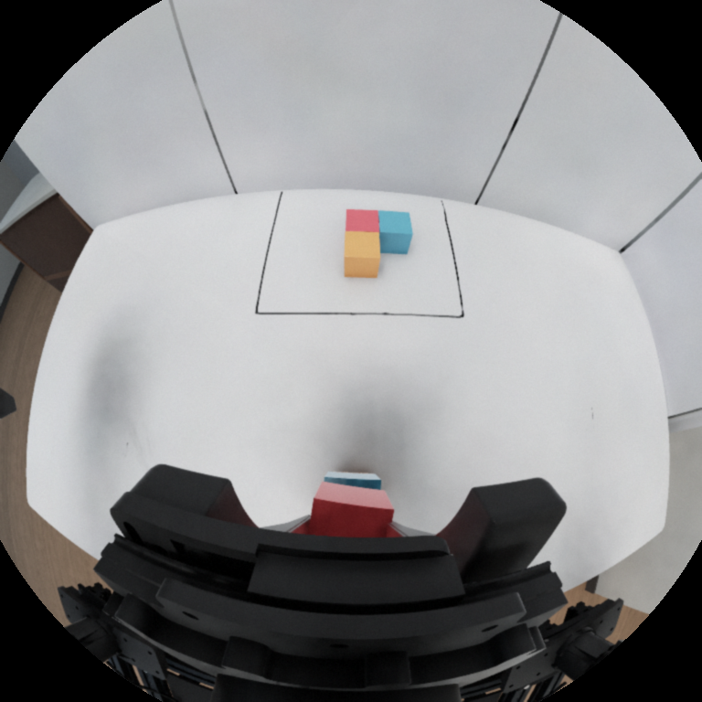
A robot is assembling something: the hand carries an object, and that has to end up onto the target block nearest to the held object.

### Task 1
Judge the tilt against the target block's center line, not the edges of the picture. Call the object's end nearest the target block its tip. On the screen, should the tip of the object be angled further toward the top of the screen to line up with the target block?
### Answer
No
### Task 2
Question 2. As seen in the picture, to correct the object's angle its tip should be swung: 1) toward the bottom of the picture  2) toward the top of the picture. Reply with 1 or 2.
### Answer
1
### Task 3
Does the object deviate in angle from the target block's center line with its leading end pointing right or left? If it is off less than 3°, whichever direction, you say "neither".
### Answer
neither
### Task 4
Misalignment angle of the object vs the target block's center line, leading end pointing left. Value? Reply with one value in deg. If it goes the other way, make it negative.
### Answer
-1
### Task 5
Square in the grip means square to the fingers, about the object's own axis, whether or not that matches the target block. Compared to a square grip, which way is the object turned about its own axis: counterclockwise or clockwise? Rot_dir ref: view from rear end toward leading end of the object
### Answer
clockwise
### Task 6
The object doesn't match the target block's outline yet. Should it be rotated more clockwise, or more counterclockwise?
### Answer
It should be rotated more counterclockwise.
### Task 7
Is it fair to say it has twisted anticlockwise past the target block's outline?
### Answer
No
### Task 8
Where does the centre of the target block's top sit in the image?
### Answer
[351, 505]
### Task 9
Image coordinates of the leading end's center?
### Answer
[348, 514]
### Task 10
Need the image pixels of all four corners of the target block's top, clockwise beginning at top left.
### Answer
[323, 476], [381, 479], [378, 532], [320, 529]
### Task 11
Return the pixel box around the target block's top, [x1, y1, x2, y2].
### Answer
[320, 476, 381, 532]
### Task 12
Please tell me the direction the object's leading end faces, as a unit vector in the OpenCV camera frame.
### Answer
[0.00, 0.25, 0.97]
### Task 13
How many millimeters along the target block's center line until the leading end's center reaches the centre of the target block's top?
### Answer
Unclear from nearly end-on: probably 2 to 23 mm. A look from the side would settle it.
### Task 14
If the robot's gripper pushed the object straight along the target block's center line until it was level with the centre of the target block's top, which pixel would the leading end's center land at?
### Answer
[348, 508]
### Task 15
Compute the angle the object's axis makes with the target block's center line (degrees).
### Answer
5°
